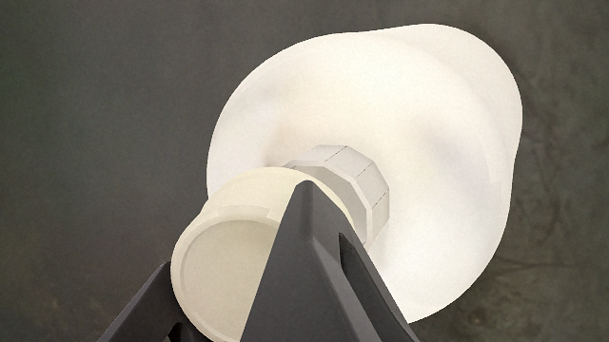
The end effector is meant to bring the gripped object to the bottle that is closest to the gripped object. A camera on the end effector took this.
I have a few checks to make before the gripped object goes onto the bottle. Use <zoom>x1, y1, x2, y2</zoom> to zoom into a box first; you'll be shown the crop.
<zoom>110, 12, 440, 342</zoom>
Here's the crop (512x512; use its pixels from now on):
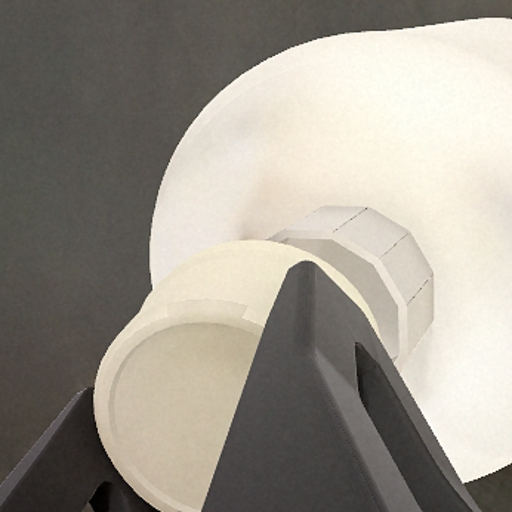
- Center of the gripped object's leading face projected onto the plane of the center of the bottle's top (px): x=268, y=348
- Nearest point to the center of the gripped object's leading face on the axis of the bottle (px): x=305, y=331
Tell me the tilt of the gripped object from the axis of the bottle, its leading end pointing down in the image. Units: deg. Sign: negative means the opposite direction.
-4
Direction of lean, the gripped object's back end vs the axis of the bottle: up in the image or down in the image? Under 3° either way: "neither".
Down
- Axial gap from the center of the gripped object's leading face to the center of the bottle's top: 3.3 mm
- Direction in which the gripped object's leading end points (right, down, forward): [0.21, -0.29, 0.93]
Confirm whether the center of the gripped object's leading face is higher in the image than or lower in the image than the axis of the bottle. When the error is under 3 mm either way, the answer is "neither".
Lower
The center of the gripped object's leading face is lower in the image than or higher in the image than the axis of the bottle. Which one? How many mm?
4.8 mm lower
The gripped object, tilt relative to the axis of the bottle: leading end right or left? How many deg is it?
6° left
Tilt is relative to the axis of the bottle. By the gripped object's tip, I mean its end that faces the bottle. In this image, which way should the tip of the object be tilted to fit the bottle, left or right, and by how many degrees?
Right, 6 degrees
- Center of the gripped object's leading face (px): x=261, y=354
